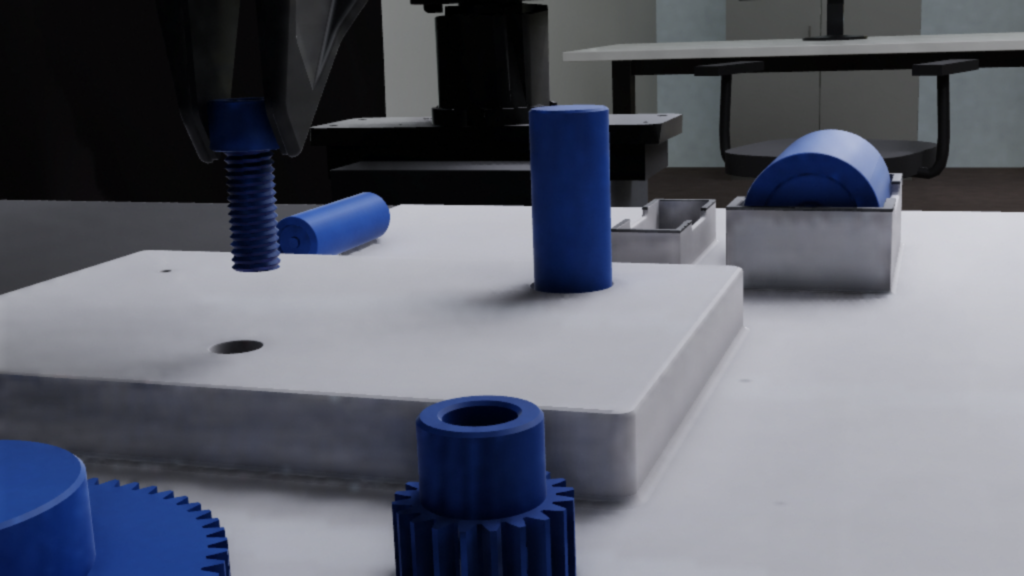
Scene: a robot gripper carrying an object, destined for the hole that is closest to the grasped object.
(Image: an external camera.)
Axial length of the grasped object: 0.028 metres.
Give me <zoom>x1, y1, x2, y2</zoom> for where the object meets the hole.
<zoom>90, 110, 410, 430</zoom>
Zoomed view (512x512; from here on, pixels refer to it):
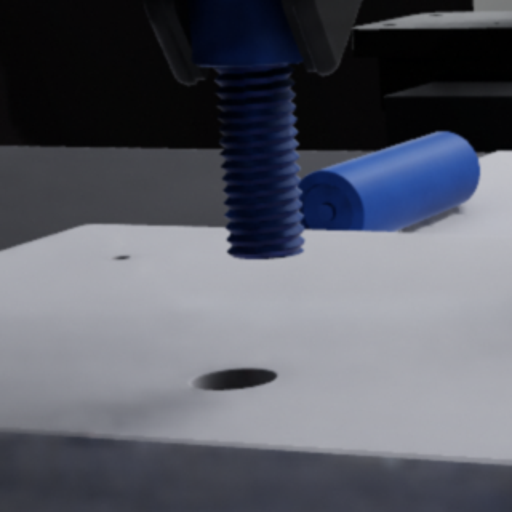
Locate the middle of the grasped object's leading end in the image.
(266, 253)
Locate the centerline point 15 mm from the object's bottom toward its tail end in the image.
(256, 111)
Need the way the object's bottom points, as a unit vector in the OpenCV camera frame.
[0.03, 0.98, 0.20]
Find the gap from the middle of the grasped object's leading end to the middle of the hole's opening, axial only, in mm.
14.0
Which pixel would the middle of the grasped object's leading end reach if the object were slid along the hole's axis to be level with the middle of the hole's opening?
(277, 381)
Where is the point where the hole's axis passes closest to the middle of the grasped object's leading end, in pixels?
(222, 251)
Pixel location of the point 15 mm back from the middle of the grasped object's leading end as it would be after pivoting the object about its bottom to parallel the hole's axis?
(255, 111)
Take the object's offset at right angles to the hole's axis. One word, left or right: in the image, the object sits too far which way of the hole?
right
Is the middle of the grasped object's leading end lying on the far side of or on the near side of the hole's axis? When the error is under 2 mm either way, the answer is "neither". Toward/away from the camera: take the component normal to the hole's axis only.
Near side
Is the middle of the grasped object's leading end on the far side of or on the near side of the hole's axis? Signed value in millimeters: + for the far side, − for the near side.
-2.9
